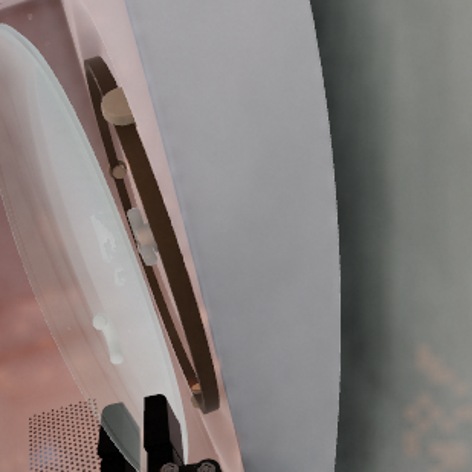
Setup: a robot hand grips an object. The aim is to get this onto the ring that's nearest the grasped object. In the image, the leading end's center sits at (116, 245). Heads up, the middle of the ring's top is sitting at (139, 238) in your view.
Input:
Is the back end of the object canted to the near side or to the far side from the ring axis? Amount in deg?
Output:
6° to the far side
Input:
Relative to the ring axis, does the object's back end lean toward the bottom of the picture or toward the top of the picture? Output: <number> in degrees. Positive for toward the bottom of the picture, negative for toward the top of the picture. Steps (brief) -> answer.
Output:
Leading end at (116, 245)
10 mm back along its center line: (98, 252)
If it were straight, that would be at (98, 252)
The difference has a component of 0.7 px toward the bottom of the picture
At about 1.94 px/mm, that's 0.7 / 1.94 = 0.4 mm
Its back end leans asin(0.4 / 10) = 2° that way, so its leading end points toward the top of the picture
Answer: 2
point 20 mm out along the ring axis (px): (101, 251)
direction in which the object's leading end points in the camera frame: [0.93, -0.36, 0.01]
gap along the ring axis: 12.0 mm
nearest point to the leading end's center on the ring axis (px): (116, 246)
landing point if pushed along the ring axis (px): (138, 238)
